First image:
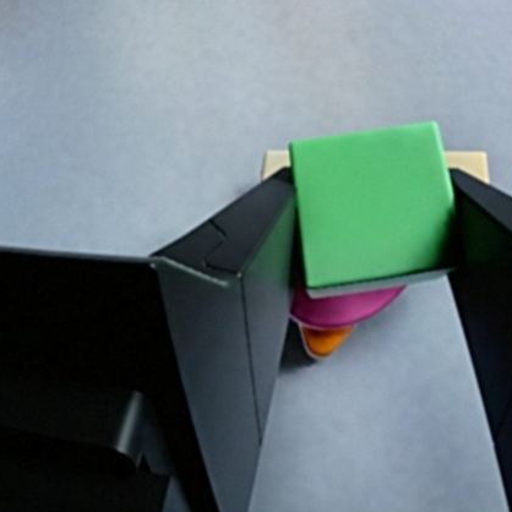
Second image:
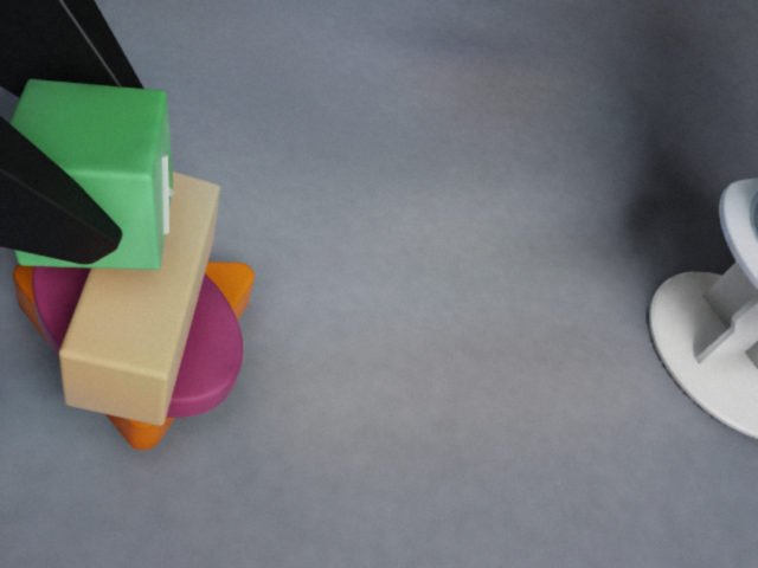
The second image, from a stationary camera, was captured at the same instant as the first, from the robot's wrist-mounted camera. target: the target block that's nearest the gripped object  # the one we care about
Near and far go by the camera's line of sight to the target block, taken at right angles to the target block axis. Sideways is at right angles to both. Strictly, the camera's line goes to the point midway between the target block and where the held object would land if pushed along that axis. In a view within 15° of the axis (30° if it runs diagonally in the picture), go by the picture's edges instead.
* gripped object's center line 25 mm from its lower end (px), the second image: (85, 128)
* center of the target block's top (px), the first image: (377, 191)
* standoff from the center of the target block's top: 0.004 m
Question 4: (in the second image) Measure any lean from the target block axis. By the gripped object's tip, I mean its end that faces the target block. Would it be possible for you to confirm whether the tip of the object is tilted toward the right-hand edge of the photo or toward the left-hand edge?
It is tilted toward the right-hand edge.
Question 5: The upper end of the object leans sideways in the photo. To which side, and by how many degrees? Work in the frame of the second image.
Left, 6°
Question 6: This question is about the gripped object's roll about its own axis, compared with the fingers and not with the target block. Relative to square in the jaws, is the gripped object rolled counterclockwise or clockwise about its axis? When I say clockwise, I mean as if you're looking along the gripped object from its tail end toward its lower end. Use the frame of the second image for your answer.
counterclockwise
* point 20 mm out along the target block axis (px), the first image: (389, 154)
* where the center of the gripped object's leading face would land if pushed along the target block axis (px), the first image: (364, 234)
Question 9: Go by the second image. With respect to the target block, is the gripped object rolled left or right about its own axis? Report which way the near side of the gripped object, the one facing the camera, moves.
right
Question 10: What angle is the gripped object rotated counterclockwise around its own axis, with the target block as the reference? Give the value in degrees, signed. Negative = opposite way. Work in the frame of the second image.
7
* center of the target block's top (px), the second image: (148, 255)
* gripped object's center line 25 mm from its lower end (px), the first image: (374, 202)
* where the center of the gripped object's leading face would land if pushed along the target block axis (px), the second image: (102, 232)
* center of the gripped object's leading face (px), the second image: (102, 221)
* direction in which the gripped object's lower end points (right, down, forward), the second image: [-0.15, 0.67, 0.73]
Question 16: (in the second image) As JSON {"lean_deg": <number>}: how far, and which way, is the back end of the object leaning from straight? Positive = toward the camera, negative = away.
{"lean_deg": -5}
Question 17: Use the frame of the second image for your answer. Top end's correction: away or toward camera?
toward
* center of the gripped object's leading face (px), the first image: (366, 229)
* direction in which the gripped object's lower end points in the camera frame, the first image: [0.04, 0.33, 0.94]
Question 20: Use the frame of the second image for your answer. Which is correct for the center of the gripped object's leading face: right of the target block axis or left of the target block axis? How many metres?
left, 0.010 m
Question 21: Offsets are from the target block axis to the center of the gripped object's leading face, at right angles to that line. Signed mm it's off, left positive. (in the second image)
10 mm
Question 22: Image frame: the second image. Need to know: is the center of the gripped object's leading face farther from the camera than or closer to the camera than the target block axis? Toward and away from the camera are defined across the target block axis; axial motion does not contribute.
farther
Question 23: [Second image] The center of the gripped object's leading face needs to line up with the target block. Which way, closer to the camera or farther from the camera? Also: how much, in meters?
closer, 0.006 m
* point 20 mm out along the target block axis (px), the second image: (151, 193)
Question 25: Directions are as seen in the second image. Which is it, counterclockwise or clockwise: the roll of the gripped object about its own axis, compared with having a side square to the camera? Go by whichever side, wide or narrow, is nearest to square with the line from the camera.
clockwise
